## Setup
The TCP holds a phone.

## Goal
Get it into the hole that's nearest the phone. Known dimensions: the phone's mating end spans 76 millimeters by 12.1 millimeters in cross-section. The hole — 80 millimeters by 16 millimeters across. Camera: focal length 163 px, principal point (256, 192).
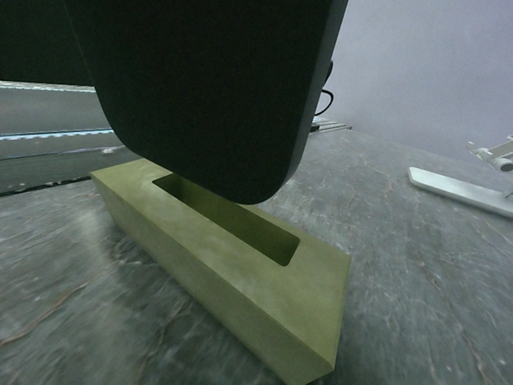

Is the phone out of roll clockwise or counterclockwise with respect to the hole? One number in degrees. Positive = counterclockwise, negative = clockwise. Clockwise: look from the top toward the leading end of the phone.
2
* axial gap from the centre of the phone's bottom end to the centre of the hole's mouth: 21.5 mm
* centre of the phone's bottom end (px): (187, 169)
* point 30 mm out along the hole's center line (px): (215, 144)
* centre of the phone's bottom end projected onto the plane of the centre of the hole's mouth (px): (192, 213)
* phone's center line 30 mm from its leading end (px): (174, 66)

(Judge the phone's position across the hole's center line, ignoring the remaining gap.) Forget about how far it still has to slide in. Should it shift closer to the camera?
No

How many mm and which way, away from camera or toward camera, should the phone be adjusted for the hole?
2.9 mm away from the camera.

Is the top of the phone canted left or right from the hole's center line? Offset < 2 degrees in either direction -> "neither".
neither
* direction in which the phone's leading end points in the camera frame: [-0.12, 0.82, 0.55]
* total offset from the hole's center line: 10.8 mm
